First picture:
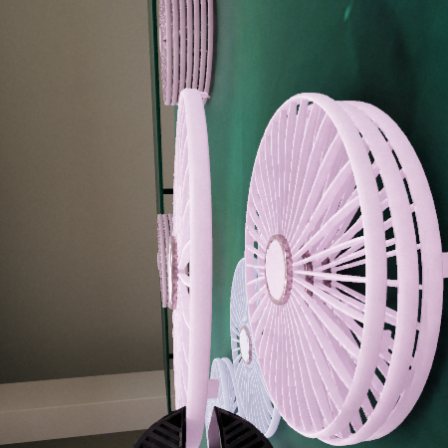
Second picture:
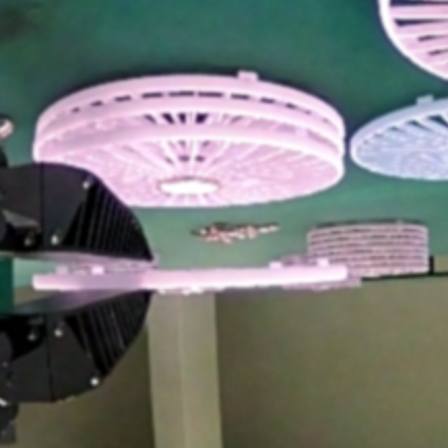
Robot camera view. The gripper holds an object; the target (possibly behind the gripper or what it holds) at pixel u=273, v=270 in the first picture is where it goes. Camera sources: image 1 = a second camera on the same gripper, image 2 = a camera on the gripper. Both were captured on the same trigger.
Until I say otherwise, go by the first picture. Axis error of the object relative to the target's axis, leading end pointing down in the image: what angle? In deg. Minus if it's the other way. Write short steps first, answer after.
Leading end at (197, 272)
10 mm back along its center line: (174, 272)
If it were straight, that would be at (174, 274)
The difference has a component of 1.3 px up in the image
At about 2.34 px/mm, that's 1.3 / 2.34 = 0.6 mm
Its back end leans asin(0.6 / 10) = 3° that way, so its leading end points down in the image
So: +3
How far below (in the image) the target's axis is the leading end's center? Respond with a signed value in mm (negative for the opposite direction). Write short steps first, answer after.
Leading end at (197, 272), target at (273, 270)
Gap along the axis ≈ 34.0 mm
Pushed straight on, it lands at (273, 269)
Its miss has a component of 1.0 px up in the image
Scale that way ≈ 2.25 px/mm
Offset = 1.0 / 2.25 = 0.4 mm
So: -0.4
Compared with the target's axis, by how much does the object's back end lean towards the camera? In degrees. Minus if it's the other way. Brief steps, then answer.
If it were straight, the object would be seen about 83° from end-on
It's seen about 85° from end-on
Its back end leans 85 - 83 = 2° away from the camera, so its leading end points towards the camera
So: -2
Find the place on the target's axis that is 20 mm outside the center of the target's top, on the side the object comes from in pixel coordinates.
(229, 272)
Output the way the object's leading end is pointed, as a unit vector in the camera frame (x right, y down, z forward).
[0.99, 0.00, 0.13]
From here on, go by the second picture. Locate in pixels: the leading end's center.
(189, 263)
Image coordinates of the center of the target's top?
(189, 189)
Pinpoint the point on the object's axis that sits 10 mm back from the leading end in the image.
(190, 285)
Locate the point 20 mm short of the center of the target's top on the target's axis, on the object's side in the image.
(189, 232)
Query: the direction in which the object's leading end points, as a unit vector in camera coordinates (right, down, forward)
[-0.03, -1.00, 0.00]
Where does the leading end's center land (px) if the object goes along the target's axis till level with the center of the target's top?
(188, 189)
